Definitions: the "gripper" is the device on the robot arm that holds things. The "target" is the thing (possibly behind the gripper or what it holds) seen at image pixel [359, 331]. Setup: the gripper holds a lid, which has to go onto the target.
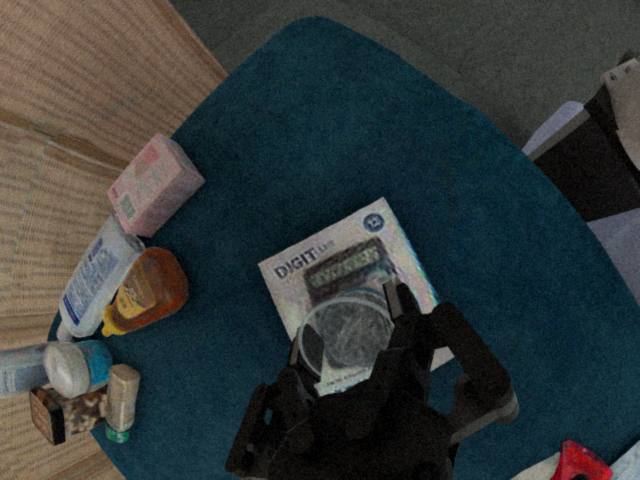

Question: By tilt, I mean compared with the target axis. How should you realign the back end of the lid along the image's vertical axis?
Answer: Tilt it up

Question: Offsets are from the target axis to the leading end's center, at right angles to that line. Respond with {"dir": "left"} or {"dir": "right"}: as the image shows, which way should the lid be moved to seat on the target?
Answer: {"dir": "right"}

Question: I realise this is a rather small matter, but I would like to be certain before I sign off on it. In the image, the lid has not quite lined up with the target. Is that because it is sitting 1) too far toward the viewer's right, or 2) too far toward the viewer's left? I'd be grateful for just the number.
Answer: 2
